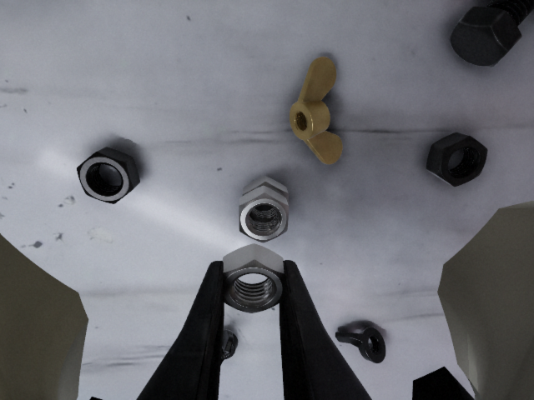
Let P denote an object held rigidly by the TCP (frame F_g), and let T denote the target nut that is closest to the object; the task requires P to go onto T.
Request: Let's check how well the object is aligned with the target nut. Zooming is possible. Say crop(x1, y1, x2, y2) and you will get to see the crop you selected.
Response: crop(200, 160, 350, 310)
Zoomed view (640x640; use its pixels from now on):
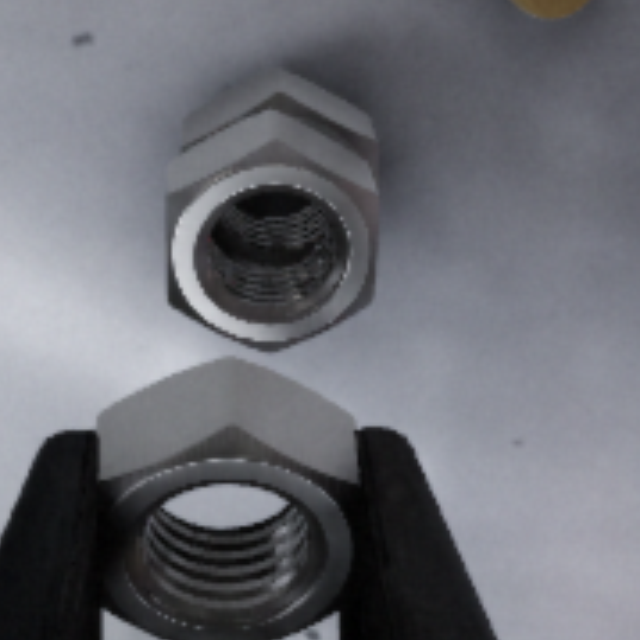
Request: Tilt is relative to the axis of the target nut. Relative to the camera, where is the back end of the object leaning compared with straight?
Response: Away from the camera
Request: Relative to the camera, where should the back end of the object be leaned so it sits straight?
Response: Toward the camera
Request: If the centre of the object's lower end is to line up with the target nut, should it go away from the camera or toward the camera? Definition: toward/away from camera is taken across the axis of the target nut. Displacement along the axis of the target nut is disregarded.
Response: Toward
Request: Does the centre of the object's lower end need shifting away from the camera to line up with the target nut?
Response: No
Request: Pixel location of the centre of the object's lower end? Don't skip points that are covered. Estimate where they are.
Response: (224, 462)
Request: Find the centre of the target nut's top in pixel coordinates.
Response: (271, 255)
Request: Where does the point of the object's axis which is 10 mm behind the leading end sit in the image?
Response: (225, 540)
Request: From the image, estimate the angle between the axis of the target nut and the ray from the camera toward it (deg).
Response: 27°
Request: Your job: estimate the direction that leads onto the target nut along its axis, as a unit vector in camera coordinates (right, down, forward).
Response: [-0.06, -0.38, 0.92]
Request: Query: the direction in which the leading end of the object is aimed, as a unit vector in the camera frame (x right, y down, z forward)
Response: [-0.05, -0.47, 0.88]
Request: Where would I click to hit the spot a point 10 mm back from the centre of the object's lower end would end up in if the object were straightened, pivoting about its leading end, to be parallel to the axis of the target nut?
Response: (226, 531)
